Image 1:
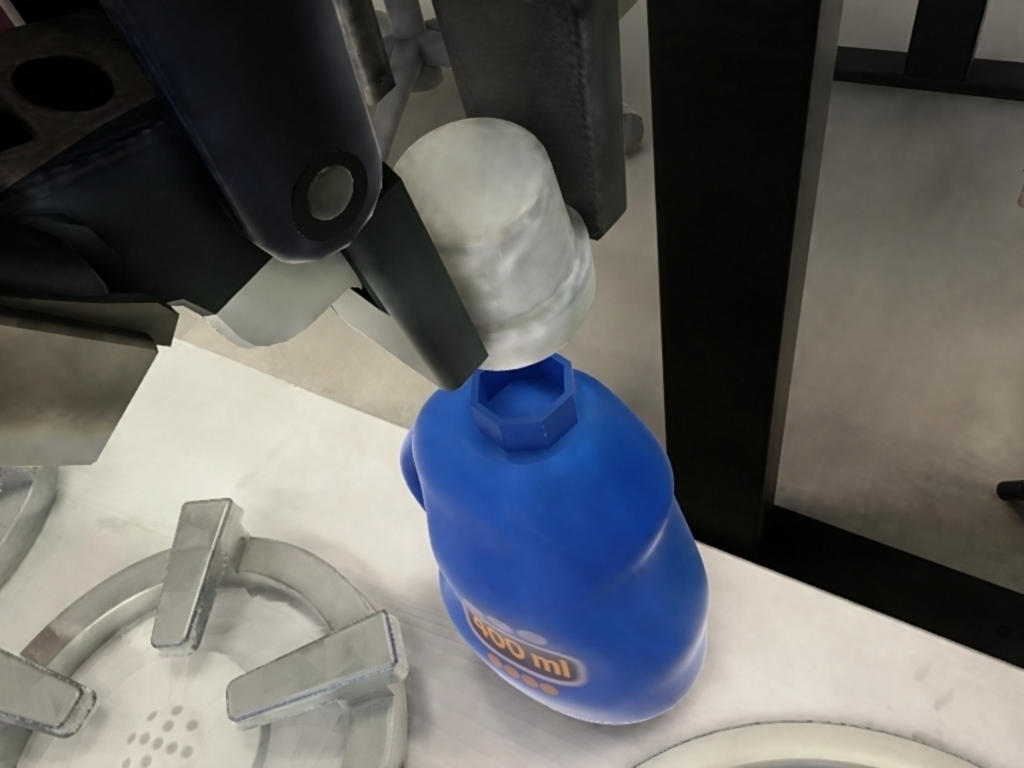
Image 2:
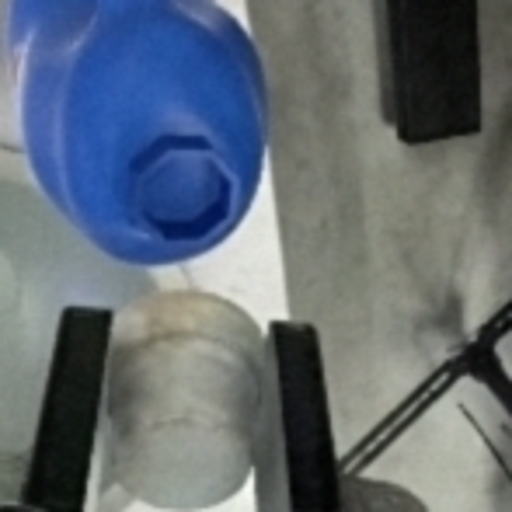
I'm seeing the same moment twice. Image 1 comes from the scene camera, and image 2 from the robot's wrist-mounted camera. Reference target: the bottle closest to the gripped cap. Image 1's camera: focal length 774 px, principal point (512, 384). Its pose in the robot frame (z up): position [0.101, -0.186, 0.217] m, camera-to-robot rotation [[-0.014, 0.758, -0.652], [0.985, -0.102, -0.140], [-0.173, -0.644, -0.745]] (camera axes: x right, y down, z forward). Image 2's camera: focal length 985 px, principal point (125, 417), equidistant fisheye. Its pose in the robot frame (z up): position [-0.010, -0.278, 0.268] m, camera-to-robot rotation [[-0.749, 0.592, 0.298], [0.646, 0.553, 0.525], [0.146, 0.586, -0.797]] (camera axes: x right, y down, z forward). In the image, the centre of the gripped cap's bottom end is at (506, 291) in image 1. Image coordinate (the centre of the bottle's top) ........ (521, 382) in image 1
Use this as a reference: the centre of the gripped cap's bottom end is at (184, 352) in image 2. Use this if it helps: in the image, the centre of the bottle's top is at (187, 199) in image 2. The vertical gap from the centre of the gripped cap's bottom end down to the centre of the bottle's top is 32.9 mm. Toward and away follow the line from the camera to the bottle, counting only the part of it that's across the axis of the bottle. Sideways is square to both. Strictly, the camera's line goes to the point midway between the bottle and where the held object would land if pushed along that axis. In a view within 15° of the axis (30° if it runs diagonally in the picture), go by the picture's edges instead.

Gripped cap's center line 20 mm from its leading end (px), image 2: (181, 448)
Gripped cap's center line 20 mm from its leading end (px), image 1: (471, 199)
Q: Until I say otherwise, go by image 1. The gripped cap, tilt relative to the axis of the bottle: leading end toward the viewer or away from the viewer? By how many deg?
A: Away, 14°
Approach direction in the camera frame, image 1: [0.17, 0.64, 0.75]
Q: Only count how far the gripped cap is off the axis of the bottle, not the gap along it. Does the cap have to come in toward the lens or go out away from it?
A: out
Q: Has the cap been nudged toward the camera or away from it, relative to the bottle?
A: Toward it
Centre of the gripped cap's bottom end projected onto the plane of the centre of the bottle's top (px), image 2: (148, 254)
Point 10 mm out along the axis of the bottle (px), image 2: (199, 223)
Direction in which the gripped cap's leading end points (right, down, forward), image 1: [0.19, 0.43, 0.88]
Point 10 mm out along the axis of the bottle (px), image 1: (511, 345)
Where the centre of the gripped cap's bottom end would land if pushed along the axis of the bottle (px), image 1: (540, 433)
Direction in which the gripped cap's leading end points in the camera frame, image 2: [0.07, -0.70, 0.71]
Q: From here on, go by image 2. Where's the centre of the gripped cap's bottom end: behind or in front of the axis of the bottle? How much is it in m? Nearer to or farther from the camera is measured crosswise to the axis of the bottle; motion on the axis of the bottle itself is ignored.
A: Behind, 0.0071 m
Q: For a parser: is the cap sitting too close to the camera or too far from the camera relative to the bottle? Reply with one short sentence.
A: It is too far from the camera.
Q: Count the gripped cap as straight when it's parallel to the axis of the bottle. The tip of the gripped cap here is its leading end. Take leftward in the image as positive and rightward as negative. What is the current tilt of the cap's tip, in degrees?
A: -14°
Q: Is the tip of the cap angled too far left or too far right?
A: Too far right
